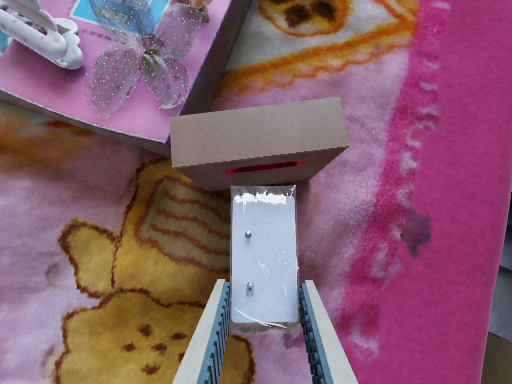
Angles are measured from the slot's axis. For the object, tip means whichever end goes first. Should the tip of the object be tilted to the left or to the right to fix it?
The tip should be tilted to the left.
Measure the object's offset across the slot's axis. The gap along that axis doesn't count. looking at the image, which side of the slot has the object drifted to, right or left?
left
